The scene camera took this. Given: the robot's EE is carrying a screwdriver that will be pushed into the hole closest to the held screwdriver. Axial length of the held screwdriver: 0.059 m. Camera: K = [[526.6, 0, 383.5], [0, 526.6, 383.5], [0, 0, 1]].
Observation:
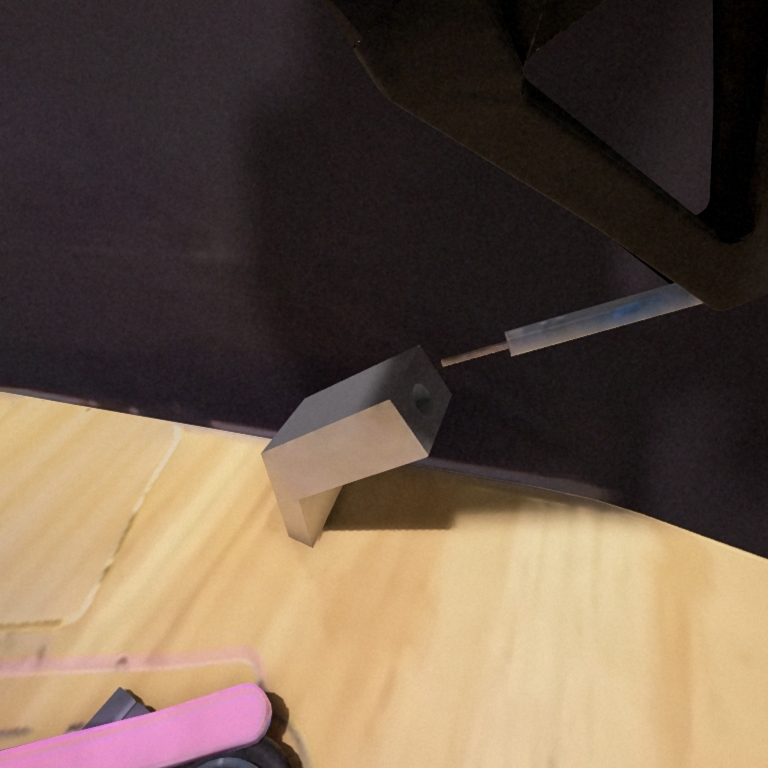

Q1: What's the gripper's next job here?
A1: Swing the screwdriver's tail end 7° up in the image and 20° towards the camera, pivoting on its leading end. Move the screwdriver 5.9 mm down in the image and 3.7 mm away from the camera. Then slide it straight in.
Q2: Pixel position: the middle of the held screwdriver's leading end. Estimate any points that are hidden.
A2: (441, 363)
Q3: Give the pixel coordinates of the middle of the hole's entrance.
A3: (423, 399)
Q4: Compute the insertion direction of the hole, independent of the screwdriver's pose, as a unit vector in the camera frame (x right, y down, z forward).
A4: [-0.78, 0.35, 0.52]
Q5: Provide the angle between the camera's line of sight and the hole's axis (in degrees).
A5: 62°
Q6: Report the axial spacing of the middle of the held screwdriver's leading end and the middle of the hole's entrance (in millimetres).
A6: 9.7 mm
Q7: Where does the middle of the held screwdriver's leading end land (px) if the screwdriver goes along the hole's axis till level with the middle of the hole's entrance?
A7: (405, 378)
